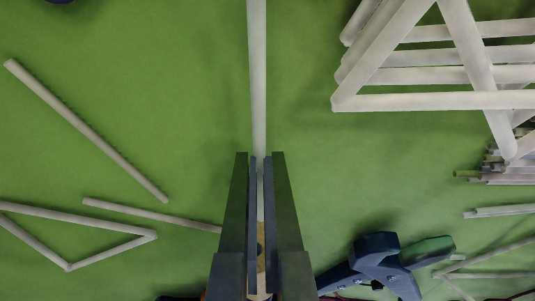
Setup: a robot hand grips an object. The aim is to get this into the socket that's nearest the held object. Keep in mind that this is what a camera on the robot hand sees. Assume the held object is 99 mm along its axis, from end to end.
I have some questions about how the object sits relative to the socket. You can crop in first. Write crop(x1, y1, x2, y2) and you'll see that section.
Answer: crop(190, 160, 310, 280)
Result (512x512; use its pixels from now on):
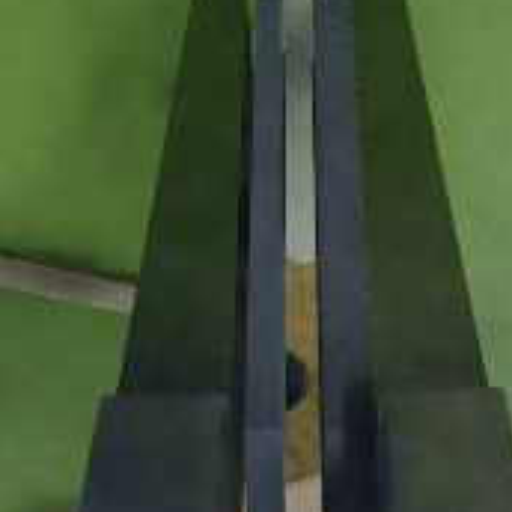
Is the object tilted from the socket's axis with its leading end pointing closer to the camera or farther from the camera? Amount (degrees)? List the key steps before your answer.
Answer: If it were straight, the object would be seen about 29° from end-on
It's seen about 28° from end-on
Its back end leans 29 - 28 = 1° closer to the camera, so its leading end points farther from the camera
Final answer: farther, 1°
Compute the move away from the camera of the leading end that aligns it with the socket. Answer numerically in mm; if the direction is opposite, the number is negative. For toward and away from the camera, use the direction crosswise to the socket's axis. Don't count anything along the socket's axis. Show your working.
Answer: Leading end at (302, 248), socket at (275, 381)
Gap along the axis ≈ 18.2 mm
Pushed straight in, it lands at (307, 325)
Its miss has a component of 52.6 px farther from the camera
Scale that way ≈ 8.23 px/mm
Offset = 52.6 / 8.23 = 6.4 mm
Final answer: -6.4
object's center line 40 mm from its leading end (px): (297, 17)
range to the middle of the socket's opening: 15.7 cm
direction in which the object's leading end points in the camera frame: [-0.01, 0.65, 0.76]
